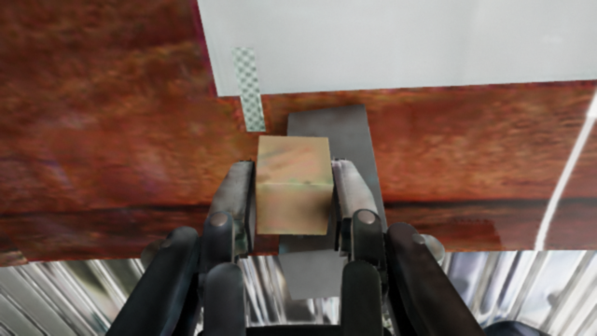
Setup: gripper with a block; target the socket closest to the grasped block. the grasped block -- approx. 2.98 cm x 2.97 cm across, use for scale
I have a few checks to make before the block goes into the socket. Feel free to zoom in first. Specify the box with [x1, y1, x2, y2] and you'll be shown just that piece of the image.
[200, 70, 450, 320]
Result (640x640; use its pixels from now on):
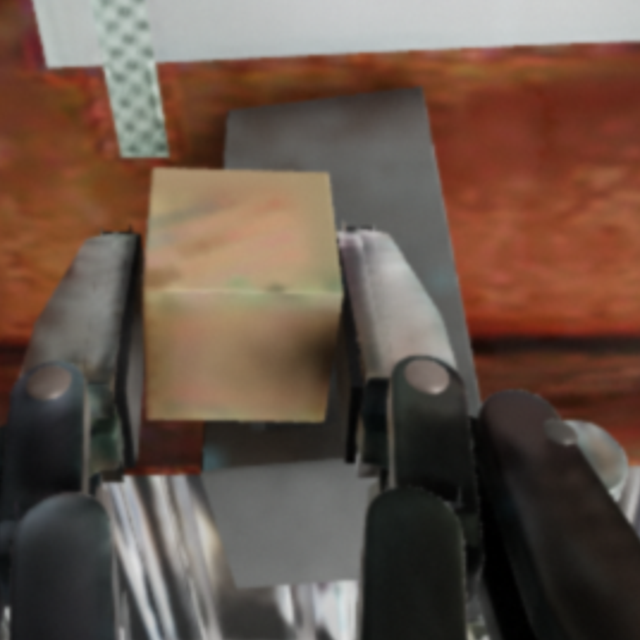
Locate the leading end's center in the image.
(234, 355)
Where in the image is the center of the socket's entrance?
(337, 355)
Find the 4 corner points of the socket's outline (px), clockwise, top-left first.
(254, 304), (415, 287), (433, 415), (250, 431)
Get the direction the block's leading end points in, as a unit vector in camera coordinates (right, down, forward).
[-0.05, 0.74, 0.67]
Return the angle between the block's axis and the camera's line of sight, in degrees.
43°
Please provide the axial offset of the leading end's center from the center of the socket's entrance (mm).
10.1 mm
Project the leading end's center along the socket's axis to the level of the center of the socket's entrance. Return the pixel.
(244, 393)
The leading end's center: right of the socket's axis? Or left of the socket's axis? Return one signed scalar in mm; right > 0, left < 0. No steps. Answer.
-18.1
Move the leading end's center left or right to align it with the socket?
Right
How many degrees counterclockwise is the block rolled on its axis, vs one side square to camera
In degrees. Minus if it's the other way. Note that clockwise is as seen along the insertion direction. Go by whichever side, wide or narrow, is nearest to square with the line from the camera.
3
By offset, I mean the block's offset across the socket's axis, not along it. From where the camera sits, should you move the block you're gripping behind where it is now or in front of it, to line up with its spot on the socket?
Behind
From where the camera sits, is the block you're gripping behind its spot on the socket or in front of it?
In front
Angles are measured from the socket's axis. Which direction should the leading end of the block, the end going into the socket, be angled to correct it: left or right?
right
